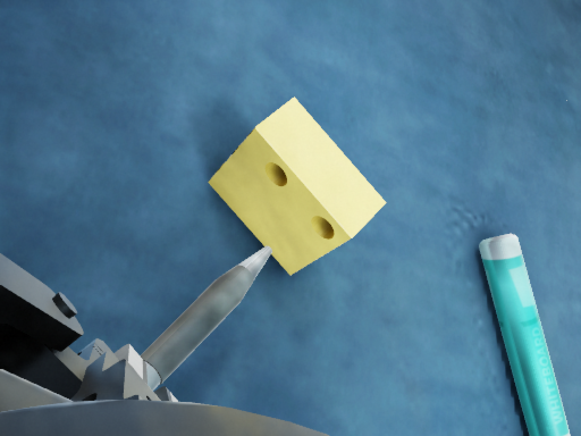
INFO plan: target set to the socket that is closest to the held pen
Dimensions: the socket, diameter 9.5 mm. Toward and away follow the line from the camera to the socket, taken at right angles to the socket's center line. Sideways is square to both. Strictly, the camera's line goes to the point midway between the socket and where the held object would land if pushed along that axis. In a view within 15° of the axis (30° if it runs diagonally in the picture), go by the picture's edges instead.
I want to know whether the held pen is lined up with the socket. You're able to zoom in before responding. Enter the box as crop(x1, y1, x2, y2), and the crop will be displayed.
crop(190, 110, 410, 330)
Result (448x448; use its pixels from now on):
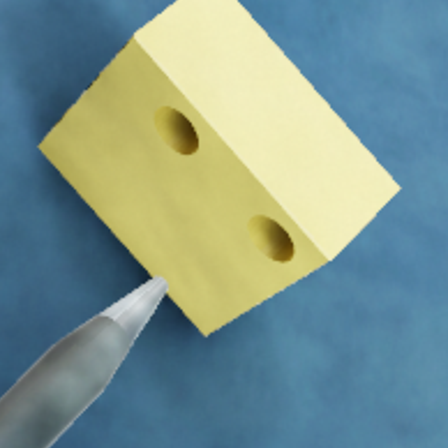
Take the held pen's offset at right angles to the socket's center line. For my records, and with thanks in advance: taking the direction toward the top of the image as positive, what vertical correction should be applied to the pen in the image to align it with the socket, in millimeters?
-7.0 mm
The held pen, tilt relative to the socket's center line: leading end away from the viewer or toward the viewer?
away
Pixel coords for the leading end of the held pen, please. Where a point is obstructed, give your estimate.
(160, 283)
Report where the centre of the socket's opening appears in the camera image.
(270, 238)
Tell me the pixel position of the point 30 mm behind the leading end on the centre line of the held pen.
(38, 407)
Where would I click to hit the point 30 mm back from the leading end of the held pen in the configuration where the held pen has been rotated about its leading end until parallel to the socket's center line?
(27, 409)
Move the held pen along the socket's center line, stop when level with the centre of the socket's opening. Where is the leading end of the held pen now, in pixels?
(247, 202)
